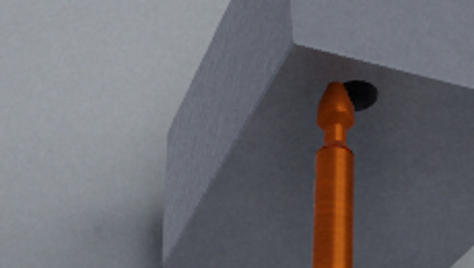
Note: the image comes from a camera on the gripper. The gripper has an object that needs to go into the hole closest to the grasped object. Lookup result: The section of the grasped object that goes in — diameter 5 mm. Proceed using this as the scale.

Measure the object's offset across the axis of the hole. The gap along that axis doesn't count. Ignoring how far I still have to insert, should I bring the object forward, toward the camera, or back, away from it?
I should bring it back.
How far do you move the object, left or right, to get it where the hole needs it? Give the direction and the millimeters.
2.3 mm right
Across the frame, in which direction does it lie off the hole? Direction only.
left
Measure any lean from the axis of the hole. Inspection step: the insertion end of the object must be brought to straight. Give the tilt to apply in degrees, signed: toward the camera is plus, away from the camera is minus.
-3°
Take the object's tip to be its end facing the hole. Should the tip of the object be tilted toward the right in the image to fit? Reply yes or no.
no
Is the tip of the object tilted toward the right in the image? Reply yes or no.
yes
